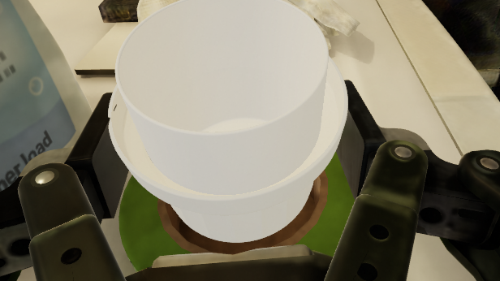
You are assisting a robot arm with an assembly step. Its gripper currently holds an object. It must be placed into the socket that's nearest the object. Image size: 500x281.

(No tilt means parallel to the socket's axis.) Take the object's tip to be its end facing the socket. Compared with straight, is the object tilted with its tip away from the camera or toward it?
It's tilted with its tip away from the camera.
